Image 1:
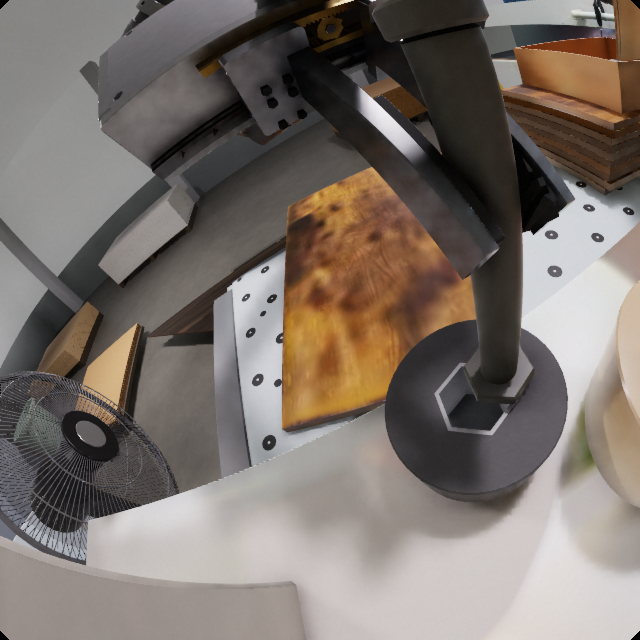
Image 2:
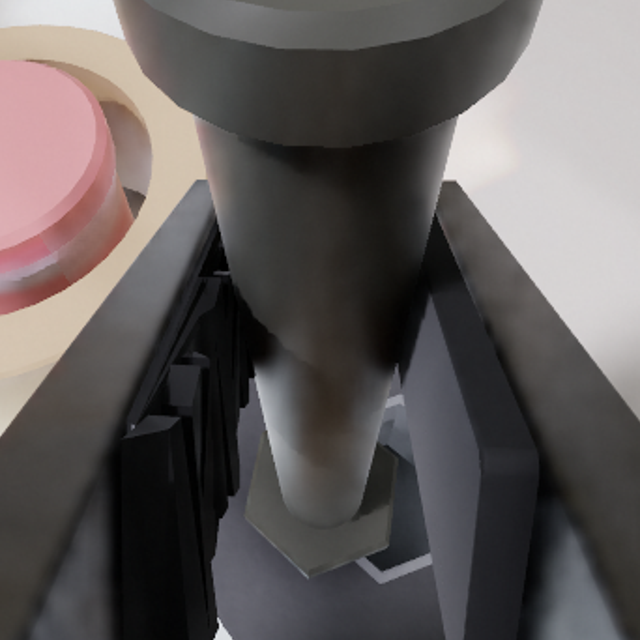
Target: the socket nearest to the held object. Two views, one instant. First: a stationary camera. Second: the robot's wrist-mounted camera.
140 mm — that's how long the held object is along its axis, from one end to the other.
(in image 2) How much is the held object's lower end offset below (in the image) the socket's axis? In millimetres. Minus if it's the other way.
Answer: 2

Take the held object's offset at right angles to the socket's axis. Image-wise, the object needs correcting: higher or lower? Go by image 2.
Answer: Higher

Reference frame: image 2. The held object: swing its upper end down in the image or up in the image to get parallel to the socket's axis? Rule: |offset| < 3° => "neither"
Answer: neither

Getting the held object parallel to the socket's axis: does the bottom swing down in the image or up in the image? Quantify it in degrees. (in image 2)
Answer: down, 1°

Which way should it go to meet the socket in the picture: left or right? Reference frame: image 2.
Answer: Right
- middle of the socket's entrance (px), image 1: (475, 396)
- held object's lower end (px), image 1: (498, 374)
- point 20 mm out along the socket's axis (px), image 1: (474, 377)
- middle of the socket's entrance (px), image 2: (391, 482)
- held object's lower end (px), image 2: (322, 492)
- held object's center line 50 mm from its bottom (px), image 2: (326, 424)
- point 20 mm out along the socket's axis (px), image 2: (400, 457)
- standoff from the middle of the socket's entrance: 1 mm
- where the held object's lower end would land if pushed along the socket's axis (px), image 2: (322, 493)
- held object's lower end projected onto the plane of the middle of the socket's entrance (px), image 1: (498, 375)
